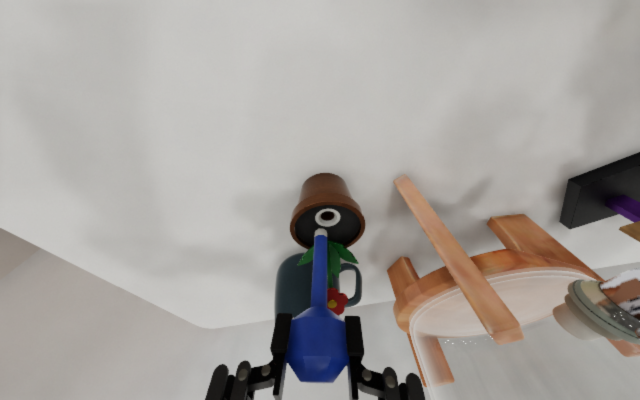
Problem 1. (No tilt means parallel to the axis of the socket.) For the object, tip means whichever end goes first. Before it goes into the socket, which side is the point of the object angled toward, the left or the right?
It's angled toward the right.
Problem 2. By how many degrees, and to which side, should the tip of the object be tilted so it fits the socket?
3.9° to the left
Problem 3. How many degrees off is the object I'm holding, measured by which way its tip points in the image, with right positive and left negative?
3.9°
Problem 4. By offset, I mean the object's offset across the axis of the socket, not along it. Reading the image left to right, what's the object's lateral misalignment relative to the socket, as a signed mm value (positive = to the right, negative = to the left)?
-6.5 mm
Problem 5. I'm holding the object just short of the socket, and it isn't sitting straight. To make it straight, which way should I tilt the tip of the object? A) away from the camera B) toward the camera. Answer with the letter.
A
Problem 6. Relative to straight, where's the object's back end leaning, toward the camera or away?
It's leaning away from the camera.
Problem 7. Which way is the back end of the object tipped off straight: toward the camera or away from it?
The back end is tipped away from the camera.
